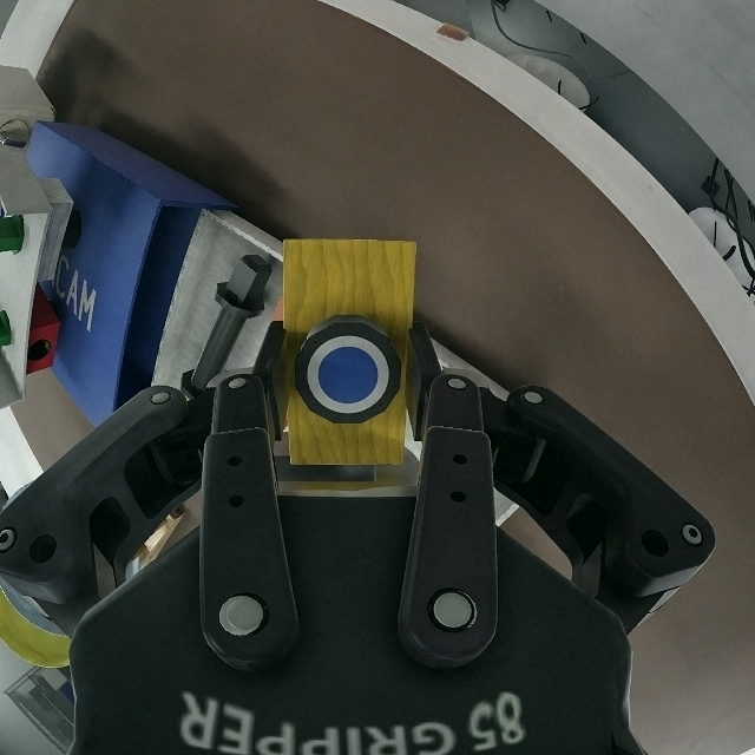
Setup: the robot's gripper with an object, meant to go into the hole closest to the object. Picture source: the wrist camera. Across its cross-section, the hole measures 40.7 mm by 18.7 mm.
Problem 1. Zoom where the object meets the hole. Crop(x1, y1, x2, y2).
crop(200, 170, 540, 510)
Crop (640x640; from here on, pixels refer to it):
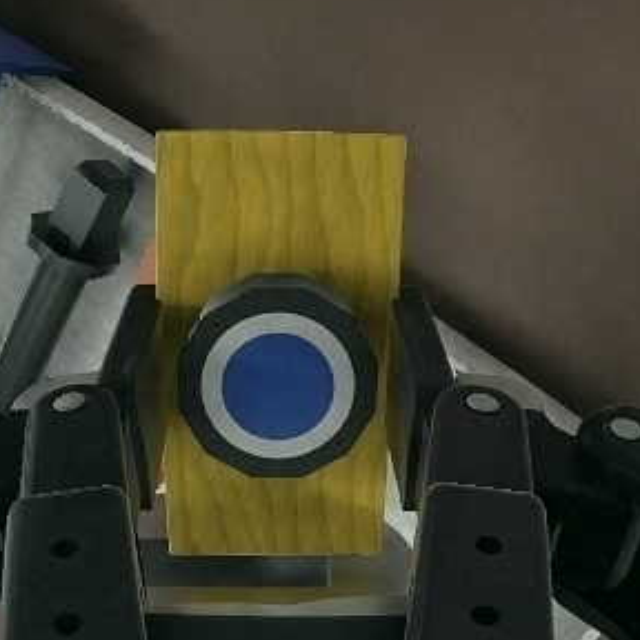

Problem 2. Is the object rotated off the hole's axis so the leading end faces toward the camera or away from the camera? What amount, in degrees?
1° away

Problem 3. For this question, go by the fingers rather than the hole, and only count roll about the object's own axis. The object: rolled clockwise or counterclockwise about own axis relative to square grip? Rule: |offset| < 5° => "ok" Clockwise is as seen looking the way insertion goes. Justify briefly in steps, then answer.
Across its leading end, its midline runs from (174,532) to (374,531)
Square in the fingers, that would run from (174,531) to (375,532)
So it's rolled about 1° counterclockwise
Answer: ok

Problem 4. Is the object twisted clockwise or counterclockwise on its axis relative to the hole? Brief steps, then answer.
Across its leading end, its midline runs from (174,532) to (374,531)
Matched to the hole, that would run from (175,529) to (375,533)
So it's rolled about 3° counterclockwise
Answer: counterclockwise

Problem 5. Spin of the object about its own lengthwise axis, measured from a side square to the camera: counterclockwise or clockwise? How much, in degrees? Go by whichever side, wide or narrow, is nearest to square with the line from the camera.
1° counterclockwise

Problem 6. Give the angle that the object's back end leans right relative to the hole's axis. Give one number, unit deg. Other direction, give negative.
+1

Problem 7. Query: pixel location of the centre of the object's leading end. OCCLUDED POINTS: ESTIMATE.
(275,532)

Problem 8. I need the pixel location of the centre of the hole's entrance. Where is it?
(228,562)

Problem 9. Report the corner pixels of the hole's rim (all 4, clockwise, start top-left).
(138,538), (328,539), (331,587), (119,584)

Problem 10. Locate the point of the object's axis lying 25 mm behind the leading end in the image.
(275,415)

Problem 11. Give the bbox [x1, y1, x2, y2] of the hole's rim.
[119, 538, 331, 587]

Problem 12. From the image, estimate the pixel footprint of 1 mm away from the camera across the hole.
2.5

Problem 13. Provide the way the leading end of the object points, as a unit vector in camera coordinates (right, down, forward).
[-0.03, 0.95, 0.32]

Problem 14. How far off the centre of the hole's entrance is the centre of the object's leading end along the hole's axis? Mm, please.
6.0 mm

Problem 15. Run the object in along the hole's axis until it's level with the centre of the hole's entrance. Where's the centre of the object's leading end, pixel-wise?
(275,558)

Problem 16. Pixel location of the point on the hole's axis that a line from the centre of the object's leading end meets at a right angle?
(226,536)

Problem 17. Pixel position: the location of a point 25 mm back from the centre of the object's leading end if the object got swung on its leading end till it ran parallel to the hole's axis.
(272,413)
